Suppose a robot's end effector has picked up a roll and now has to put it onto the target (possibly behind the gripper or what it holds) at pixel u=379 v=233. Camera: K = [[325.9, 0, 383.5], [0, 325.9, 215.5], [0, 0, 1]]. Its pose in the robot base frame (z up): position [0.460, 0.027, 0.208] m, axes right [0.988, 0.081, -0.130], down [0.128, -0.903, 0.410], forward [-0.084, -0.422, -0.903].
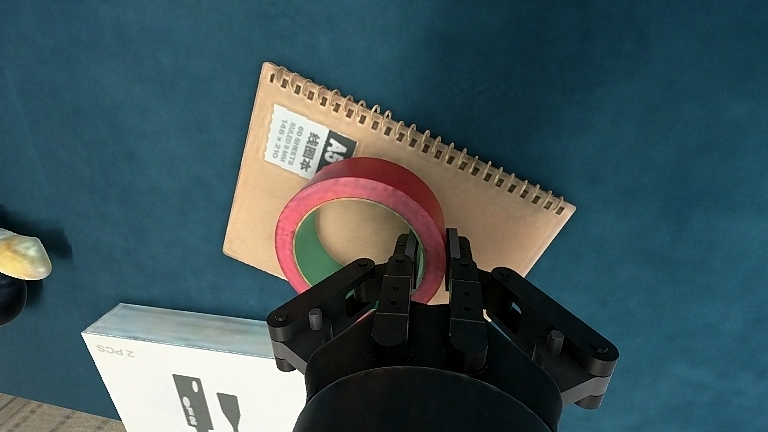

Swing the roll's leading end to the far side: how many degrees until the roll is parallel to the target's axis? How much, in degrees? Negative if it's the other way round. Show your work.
If it were straight, the roll would be seen about 29° from end-on
It's seen about 32° from end-on
Its tail end leans 32 - 29 = 3° to the far side, so its leading end points to the near side
=> 3
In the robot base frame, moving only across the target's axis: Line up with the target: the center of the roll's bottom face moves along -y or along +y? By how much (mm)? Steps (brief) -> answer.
Move right ≈ 7.7 mm, along [0.97, -0.22, 0.00]
Move to the far side ≈ 2.4 mm, along [-0.22, -0.97, 0.00]
y: 7.7 × -0.22 + 2.4 × -0.97 = -4.0 mm
=> 4.0 mm -y
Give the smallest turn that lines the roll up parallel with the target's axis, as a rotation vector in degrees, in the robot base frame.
[-3, 1, 0]
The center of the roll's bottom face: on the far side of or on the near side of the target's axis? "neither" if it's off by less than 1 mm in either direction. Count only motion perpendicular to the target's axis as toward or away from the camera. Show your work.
Leading end at [369, 229], target at [379, 233]
Gap along the axis ≈ 4.2 mm
Pushed straight on, it lands at [370, 226]
Its miss has a component of 3.0 px to the near side
Scale that way ≈ 1.25 px/mm
Offset = 3.0 / 1.25 = 2.4 mm
=> Near side
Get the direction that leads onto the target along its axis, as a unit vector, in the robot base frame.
[0.00, 0.00, -1.00]
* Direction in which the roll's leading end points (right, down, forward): [0.15, -0.46, 0.88]
